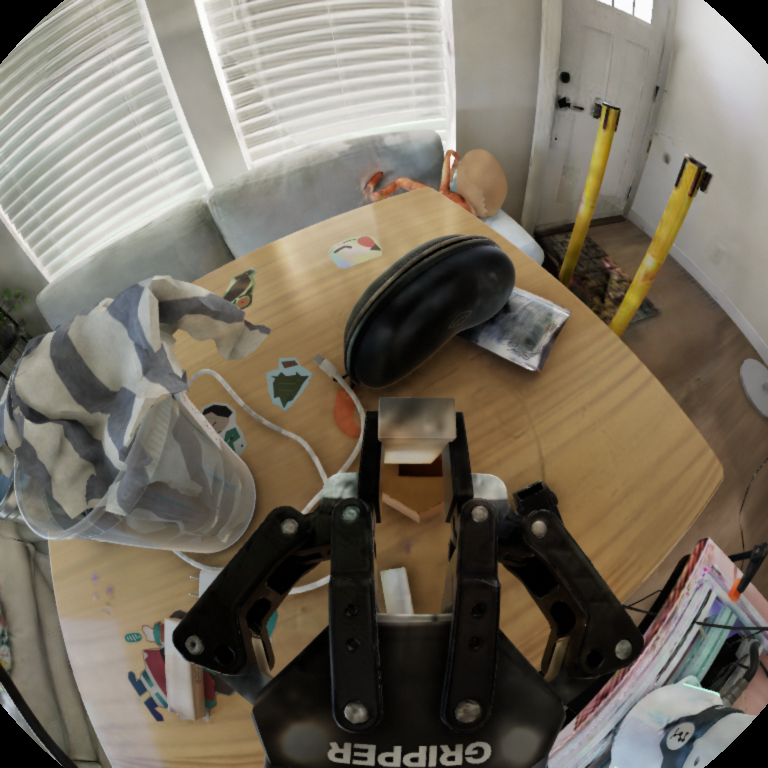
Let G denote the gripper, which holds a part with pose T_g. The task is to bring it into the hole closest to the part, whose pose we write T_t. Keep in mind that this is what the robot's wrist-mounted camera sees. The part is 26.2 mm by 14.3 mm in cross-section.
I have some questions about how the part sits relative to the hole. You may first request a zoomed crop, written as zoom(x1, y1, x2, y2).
zoom(310, 300, 530, 520)
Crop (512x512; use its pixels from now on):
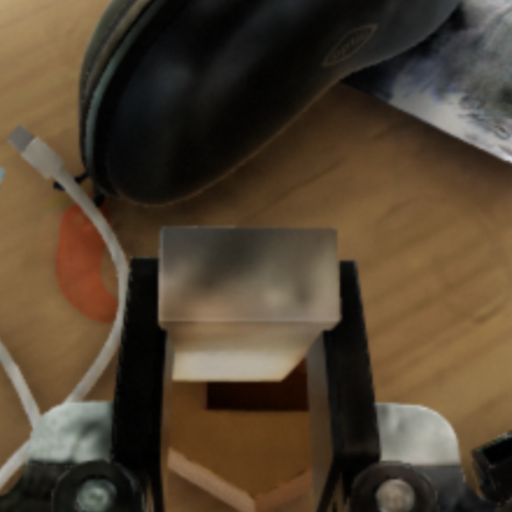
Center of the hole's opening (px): (257, 380)
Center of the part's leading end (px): (227, 350)
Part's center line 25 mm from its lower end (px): (232, 332)
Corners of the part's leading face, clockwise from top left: (171, 320), (282, 321), (282, 381), (170, 380)
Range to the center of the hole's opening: 20.4 cm
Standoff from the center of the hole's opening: 0.0163 m
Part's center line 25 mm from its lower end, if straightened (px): (222, 308)
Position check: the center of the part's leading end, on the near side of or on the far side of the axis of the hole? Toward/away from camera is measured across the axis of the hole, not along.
Far side
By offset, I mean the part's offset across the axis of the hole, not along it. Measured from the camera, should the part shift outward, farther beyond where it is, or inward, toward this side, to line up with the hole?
Inward
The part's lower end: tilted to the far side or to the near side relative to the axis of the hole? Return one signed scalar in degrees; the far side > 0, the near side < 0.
12
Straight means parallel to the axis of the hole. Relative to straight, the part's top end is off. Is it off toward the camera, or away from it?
toward
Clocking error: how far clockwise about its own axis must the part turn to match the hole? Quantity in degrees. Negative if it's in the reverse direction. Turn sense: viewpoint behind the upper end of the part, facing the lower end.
2
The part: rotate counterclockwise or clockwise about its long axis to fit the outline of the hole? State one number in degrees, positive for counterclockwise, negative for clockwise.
-2
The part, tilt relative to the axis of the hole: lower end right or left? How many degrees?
4 degrees left
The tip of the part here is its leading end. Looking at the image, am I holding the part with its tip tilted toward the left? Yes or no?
Yes
